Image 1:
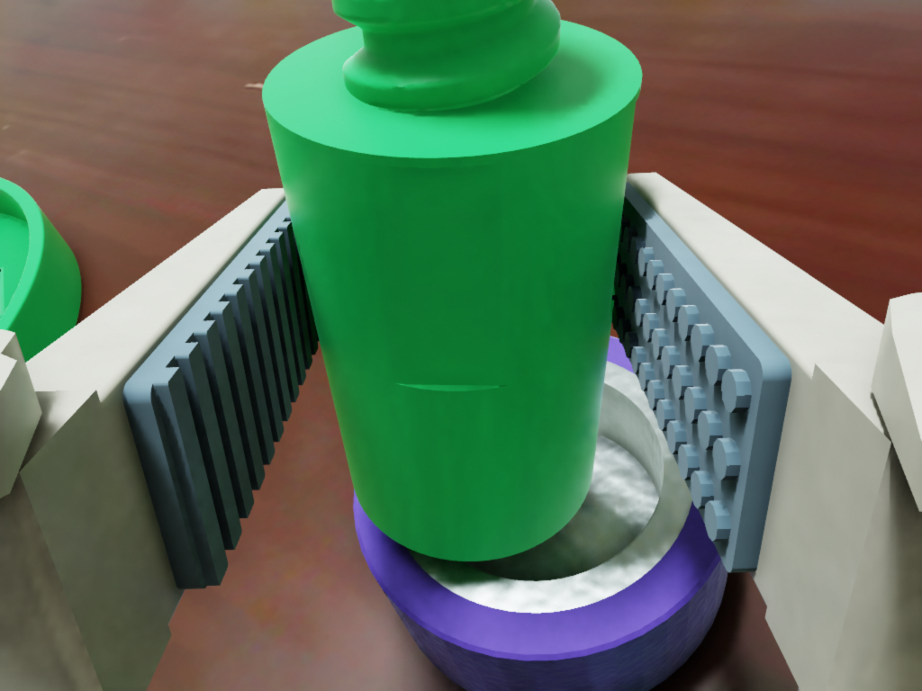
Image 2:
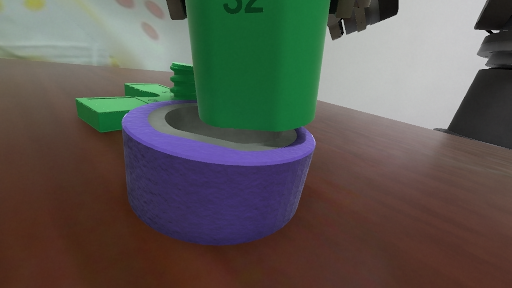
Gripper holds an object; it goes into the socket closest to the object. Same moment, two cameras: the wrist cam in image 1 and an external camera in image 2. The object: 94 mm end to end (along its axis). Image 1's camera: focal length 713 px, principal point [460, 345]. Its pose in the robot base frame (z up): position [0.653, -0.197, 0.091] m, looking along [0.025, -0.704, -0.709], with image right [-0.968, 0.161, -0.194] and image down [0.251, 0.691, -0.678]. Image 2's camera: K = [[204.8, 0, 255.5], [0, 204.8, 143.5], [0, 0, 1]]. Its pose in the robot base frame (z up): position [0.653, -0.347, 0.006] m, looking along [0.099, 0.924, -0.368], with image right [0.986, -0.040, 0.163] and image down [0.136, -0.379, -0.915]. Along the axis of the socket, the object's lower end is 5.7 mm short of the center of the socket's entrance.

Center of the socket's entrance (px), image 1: [536, 463]
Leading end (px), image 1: [471, 454]
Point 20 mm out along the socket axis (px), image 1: [521, 393]
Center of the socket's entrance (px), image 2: [227, 120]
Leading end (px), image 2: [256, 111]
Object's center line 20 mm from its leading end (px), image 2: [257, 52]
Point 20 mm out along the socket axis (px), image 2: [233, 65]
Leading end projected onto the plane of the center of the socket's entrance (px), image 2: [254, 125]
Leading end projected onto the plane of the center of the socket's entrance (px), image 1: [477, 472]
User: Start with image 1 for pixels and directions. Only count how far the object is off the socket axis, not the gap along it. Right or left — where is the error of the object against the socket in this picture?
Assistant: Left
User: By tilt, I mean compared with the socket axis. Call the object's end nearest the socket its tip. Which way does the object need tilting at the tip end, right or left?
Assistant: Right
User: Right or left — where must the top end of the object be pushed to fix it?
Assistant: It must be pushed to the left.
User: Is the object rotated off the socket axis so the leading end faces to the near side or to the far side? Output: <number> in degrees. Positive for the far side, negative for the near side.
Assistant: -3
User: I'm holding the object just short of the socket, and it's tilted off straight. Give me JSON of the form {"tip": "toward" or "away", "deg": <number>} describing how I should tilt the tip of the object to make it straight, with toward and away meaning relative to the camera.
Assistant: {"tip": "away", "deg": 3}
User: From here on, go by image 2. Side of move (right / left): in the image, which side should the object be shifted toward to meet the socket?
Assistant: Left
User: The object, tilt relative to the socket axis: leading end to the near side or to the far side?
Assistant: Far side
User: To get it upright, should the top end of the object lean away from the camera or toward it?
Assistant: away
